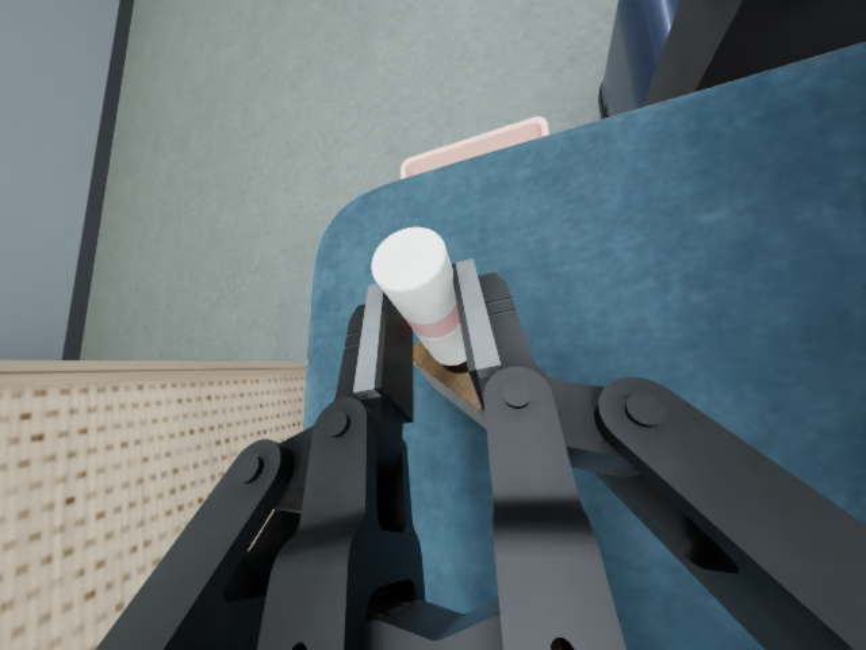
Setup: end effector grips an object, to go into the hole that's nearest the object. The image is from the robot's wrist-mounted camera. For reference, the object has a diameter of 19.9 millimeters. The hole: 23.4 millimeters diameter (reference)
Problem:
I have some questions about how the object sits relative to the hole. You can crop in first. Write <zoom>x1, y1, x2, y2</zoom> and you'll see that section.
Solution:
<zoom>320, 210, 570, 460</zoom>
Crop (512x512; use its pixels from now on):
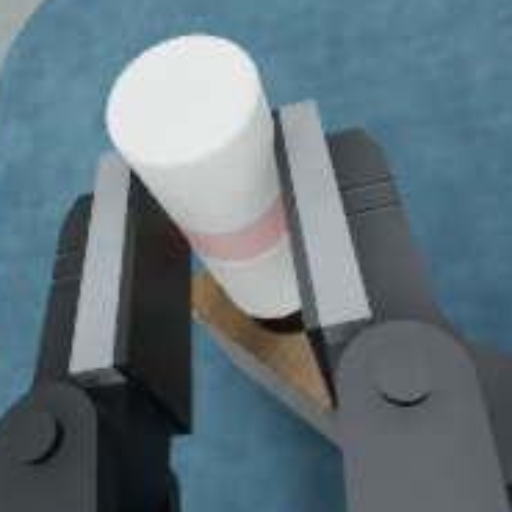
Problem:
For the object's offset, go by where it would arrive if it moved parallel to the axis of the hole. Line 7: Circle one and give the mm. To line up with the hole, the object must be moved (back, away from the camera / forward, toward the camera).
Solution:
Back, away from the camera, 2.7 mm
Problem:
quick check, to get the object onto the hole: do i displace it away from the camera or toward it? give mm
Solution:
away from the camera, 2.7 mm
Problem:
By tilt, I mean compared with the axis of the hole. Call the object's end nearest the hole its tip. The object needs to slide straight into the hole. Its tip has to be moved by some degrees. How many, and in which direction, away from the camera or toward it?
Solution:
5 degrees, toward the camera.
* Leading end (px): (272, 274)
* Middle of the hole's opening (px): (289, 286)
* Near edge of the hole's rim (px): (309, 329)
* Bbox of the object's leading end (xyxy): [227, 231, 319, 319]
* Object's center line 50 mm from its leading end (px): (202, 140)
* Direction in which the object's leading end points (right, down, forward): [0.25, 0.42, 0.87]
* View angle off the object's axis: 24 degrees
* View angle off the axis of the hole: 27 degrees
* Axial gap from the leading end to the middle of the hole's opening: 13.8 mm
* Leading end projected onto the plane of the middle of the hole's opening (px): (284, 299)
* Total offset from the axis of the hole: 3.5 mm
